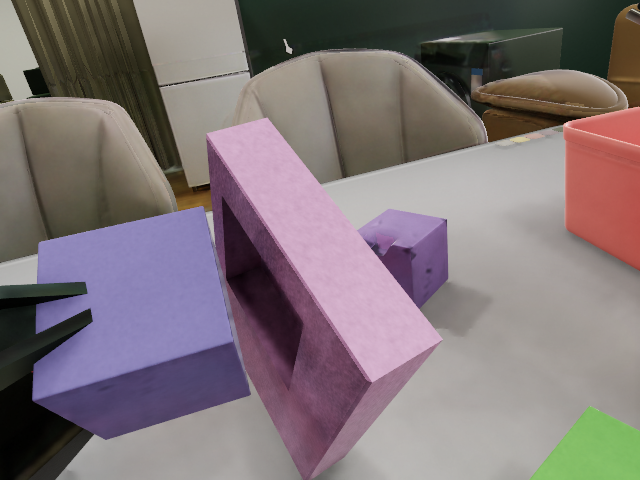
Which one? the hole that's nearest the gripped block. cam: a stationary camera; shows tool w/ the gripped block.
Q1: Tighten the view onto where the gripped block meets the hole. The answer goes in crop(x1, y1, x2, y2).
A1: crop(0, 90, 330, 420)
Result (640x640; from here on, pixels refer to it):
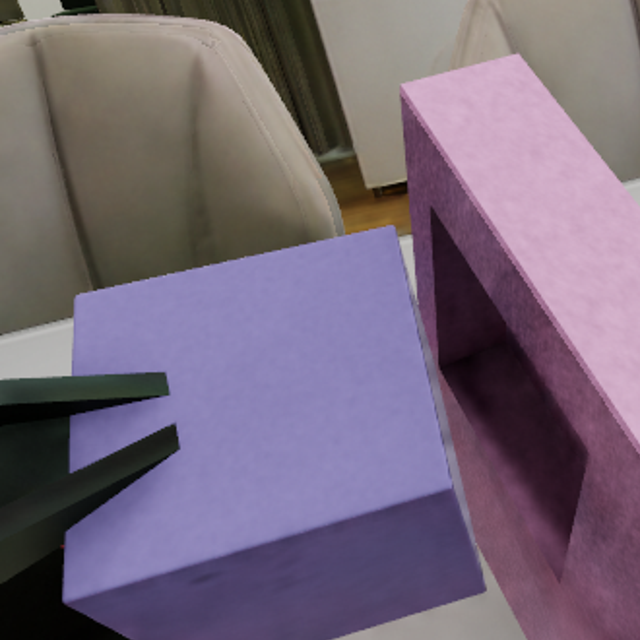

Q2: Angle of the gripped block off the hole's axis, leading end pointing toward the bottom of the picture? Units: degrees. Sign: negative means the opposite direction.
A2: 9

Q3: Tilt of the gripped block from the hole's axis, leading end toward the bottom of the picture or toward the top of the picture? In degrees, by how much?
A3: 9° down

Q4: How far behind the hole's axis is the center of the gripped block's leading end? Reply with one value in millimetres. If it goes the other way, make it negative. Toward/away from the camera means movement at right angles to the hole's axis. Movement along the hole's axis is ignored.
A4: 1.6

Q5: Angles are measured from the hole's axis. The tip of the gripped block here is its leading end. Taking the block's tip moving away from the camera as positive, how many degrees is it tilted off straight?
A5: -12°

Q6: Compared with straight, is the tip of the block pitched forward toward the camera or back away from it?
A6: The tip is pitched forward toward the camera.

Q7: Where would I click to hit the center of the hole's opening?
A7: [498, 402]

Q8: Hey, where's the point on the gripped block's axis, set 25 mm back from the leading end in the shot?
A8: [321, 446]

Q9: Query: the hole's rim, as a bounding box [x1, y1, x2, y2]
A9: [429, 198, 590, 584]

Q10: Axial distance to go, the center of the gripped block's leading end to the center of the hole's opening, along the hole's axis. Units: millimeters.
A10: 11.5 mm

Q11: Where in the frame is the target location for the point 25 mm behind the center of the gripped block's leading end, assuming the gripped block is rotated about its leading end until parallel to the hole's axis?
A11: [325, 465]

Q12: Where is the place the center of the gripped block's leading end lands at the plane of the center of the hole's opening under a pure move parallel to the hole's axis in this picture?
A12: [492, 392]

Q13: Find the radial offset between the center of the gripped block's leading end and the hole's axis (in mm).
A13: 2.9
